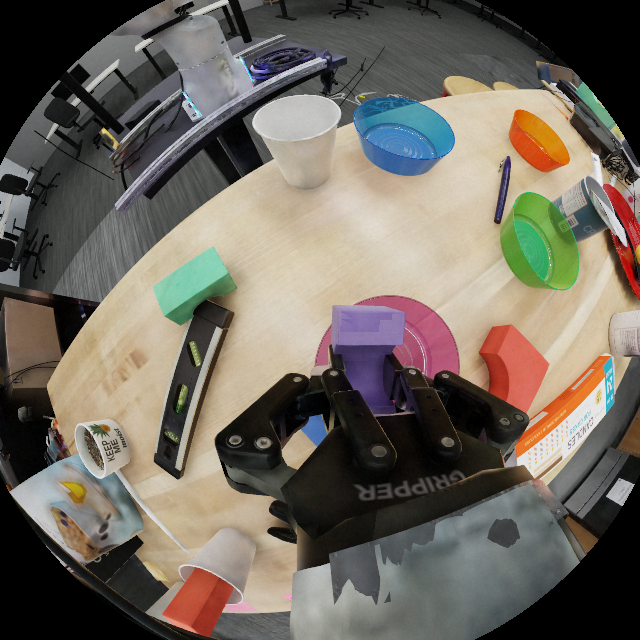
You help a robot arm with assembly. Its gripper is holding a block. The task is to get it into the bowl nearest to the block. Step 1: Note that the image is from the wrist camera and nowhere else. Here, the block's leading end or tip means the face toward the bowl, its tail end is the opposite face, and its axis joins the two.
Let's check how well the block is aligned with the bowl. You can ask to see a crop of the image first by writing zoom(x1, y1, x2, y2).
zoom(180, 180, 510, 510)
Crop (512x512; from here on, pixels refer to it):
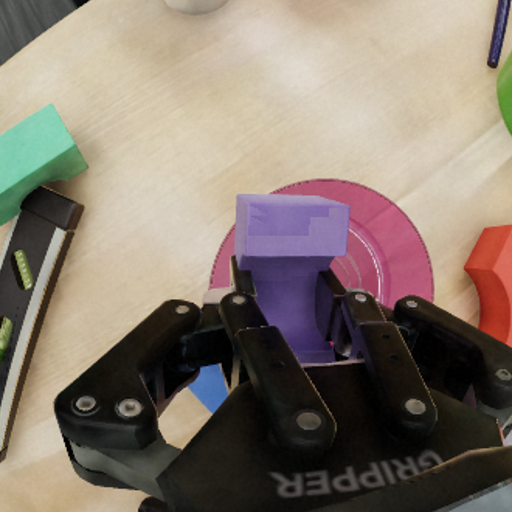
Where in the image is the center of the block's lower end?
(273, 276)
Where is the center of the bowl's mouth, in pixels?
(327, 297)
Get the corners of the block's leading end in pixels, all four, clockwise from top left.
(236, 193), (318, 195), (305, 348), (230, 350)
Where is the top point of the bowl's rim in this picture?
(326, 180)
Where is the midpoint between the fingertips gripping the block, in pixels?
(274, 273)
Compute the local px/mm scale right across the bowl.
2.0
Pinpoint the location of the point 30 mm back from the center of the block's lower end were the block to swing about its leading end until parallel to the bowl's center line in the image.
(278, 281)
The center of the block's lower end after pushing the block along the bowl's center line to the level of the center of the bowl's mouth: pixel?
(272, 275)
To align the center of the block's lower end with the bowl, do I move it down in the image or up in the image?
Down
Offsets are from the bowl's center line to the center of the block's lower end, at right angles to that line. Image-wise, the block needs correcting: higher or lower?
Lower
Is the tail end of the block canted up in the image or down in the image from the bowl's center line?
Down
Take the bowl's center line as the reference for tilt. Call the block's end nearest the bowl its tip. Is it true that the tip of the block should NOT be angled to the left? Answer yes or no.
yes
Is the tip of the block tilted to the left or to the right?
The tip is tilted to the left.
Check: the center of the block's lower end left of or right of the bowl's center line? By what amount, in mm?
Left, 28 mm
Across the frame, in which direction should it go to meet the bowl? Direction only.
right
